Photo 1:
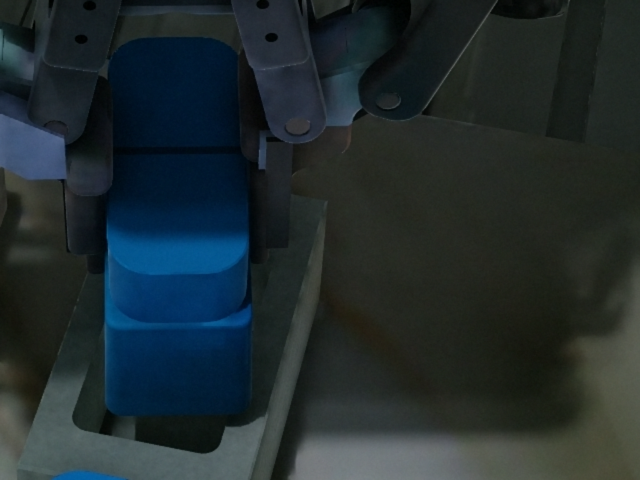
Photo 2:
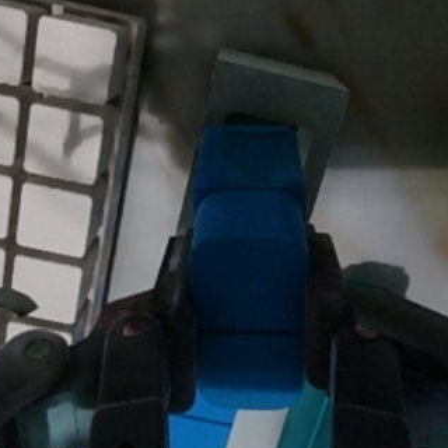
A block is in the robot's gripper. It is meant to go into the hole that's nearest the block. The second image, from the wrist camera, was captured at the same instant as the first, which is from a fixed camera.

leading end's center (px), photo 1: x=176, y=292
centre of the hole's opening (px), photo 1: x=177, y=332
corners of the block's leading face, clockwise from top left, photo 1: x=105, y=177, x=243, y=176, x=252, y=414, x=105, y=417
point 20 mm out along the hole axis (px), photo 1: x=178, y=275
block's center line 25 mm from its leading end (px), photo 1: x=176, y=233
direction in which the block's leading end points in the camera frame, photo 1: [-0.05, 0.55, 0.84]
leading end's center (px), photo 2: x=249, y=204
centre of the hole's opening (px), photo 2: x=249, y=198
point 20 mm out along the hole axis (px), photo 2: x=250, y=222
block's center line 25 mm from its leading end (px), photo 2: x=249, y=250
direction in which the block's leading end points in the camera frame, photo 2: [0.04, -0.39, 0.92]
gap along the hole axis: 10.9 mm
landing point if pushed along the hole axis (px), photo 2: x=248, y=192
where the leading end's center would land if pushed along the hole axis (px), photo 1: x=175, y=323
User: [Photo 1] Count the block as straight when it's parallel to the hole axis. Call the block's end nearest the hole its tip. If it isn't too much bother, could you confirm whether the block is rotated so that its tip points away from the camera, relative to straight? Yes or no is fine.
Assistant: Yes
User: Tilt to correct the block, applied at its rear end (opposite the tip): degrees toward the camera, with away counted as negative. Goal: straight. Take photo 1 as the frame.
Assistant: -9°
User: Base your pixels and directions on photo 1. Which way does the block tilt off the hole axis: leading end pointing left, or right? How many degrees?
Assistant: 1° right
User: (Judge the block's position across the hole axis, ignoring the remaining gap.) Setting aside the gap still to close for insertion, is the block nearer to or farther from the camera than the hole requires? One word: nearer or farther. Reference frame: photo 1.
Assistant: farther
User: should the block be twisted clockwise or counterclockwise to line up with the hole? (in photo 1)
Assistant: clockwise
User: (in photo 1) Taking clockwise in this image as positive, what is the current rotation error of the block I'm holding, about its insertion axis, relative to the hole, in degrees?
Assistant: -15°
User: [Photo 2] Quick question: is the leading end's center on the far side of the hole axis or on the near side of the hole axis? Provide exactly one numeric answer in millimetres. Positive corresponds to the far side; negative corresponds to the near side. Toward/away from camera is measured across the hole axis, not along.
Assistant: -2.6
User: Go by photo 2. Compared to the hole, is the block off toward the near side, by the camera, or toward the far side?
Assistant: Toward the near side, 2.6 mm.
